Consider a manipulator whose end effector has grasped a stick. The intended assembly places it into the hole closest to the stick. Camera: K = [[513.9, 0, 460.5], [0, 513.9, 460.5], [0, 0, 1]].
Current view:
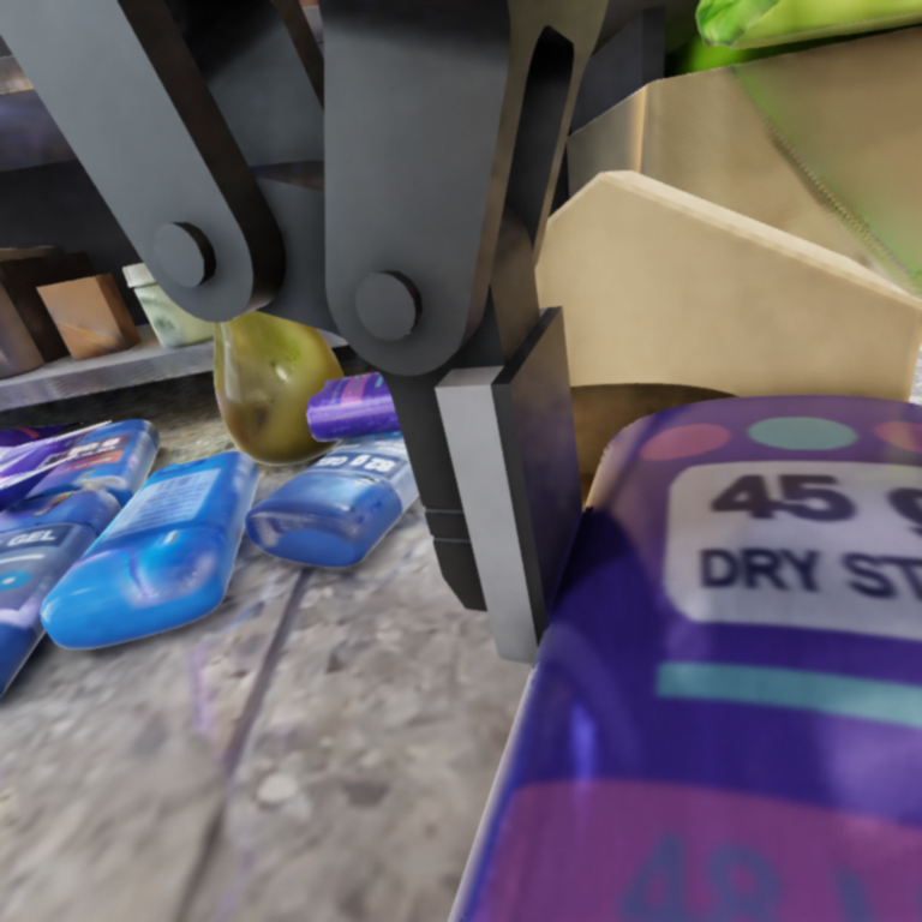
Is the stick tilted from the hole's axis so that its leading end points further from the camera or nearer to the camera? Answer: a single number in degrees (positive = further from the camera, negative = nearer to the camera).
3.2
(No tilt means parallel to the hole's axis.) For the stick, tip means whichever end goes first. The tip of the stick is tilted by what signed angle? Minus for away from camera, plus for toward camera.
-3.2°
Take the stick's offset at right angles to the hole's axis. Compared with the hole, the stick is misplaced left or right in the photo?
Right
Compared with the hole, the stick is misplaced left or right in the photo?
Right
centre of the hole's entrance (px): (617, 461)
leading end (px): (773, 481)
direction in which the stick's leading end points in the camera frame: [0.37, -0.41, 0.83]
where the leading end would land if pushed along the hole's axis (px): (770, 470)
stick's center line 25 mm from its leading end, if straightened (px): (800, 587)
